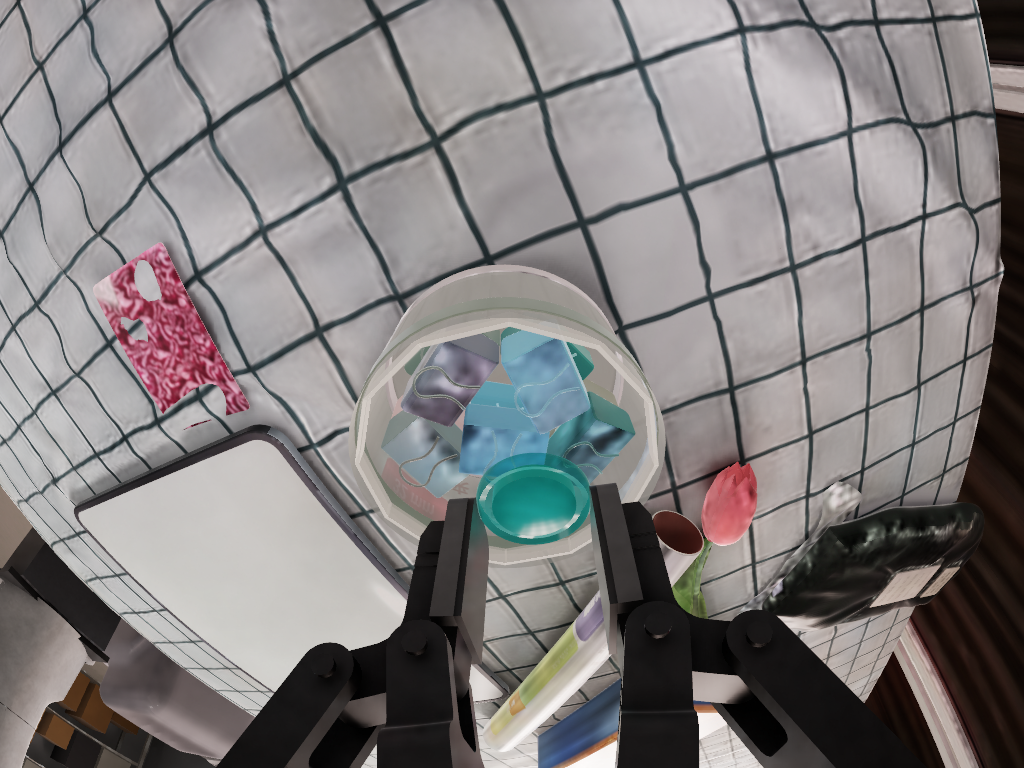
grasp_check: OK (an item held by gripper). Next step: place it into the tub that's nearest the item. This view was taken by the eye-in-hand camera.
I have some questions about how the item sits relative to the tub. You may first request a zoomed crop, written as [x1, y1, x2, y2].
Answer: [250, 50, 810, 610]
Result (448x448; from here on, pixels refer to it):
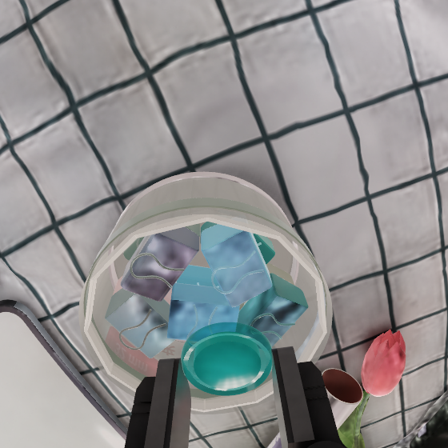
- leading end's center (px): (226, 354)
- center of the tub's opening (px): (205, 333)
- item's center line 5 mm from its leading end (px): (227, 365)
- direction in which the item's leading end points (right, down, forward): [0.01, -0.51, 0.86]
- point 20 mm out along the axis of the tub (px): (206, 370)
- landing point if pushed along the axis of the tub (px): (224, 313)
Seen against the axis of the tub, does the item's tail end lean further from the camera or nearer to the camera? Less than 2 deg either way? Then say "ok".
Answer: ok
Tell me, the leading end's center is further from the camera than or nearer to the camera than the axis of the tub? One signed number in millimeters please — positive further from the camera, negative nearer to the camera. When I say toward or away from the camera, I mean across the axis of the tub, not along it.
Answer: -9.3
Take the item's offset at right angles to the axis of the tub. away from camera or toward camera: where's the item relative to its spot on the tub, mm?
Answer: toward camera, 9.3 mm
